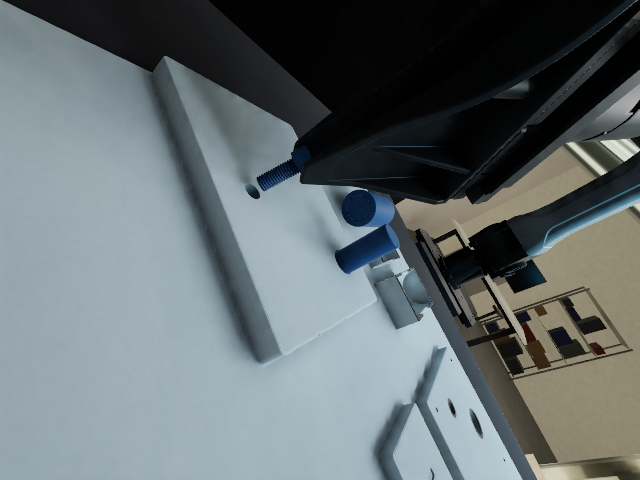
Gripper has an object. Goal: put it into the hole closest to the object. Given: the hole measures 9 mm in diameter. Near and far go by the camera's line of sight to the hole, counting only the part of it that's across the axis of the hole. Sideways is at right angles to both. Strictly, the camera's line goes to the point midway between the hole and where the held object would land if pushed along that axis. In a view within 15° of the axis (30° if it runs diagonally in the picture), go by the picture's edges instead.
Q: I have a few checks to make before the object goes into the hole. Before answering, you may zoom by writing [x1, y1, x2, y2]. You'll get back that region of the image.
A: [220, 110, 320, 210]
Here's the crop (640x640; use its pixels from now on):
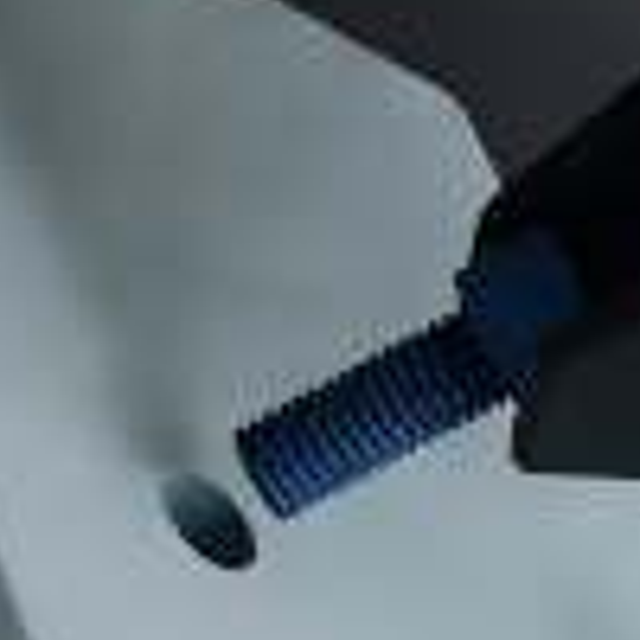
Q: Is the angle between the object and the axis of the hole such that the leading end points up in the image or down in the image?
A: up
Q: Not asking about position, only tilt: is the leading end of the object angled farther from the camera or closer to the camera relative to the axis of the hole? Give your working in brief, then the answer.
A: If it were straight, the object would be seen about 60° from end-on
It's seen about 79° from end-on
Its back end leans 79 - 60 = 19° farther from the camera, so its leading end points closer to the camera
Final answer: closer
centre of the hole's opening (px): (209, 518)
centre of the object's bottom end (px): (258, 477)
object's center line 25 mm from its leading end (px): (551, 318)
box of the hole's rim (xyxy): [162, 468, 255, 569]
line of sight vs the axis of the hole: 58°
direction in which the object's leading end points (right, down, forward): [-0.89, 0.45, 0.10]
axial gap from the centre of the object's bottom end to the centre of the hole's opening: 5.5 mm
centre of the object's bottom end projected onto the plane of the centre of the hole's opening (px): (210, 516)
